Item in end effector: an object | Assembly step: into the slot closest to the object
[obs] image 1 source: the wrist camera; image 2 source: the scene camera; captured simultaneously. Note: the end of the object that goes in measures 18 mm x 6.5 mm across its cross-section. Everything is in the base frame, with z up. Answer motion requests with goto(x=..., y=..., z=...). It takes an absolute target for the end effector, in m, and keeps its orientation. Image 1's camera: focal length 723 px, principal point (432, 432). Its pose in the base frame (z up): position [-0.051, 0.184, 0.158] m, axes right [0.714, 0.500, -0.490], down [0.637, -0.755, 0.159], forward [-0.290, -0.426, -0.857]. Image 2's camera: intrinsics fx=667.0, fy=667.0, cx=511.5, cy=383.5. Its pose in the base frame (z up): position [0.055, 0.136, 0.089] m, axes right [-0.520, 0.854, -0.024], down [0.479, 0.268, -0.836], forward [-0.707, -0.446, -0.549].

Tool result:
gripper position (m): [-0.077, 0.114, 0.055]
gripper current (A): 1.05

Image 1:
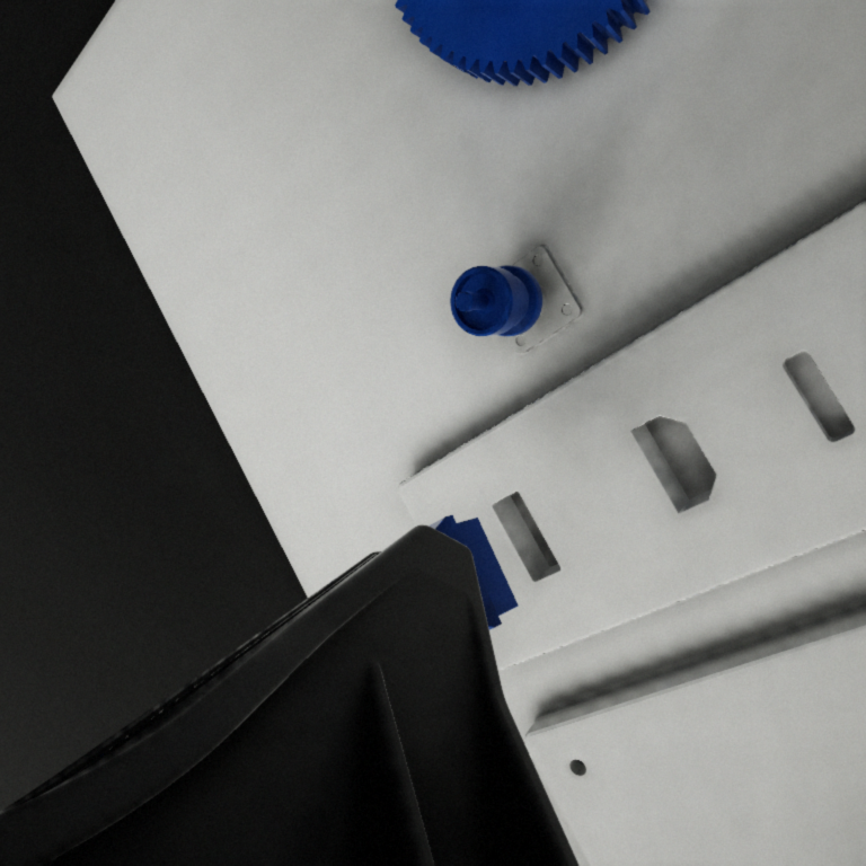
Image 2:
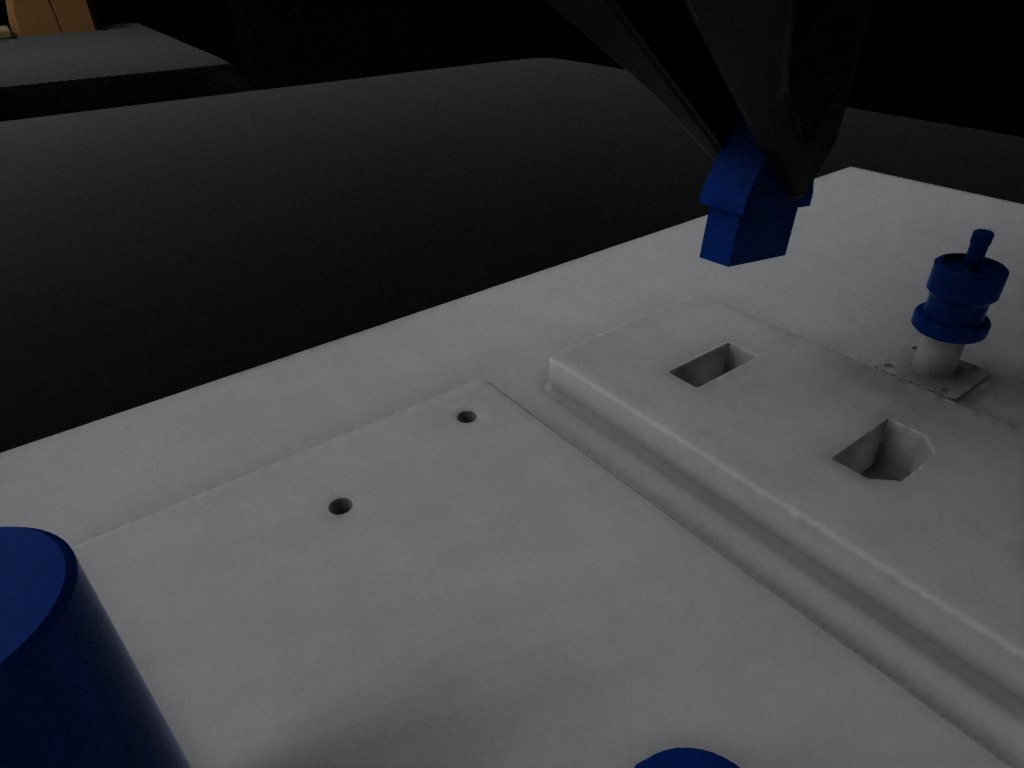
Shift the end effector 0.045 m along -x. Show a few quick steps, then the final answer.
Now at [-0.077, 0.114, 0.055]
Move by [-0.045, 0.000, 0.000]
x: -0.077 - 0.045 = -0.122
y: 0.114 + 0.000 = 0.114
z: 0.055 + 0.000 = 0.055
Answer: goto(x=-0.122, y=0.114, z=0.055)
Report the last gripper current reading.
1.05 A
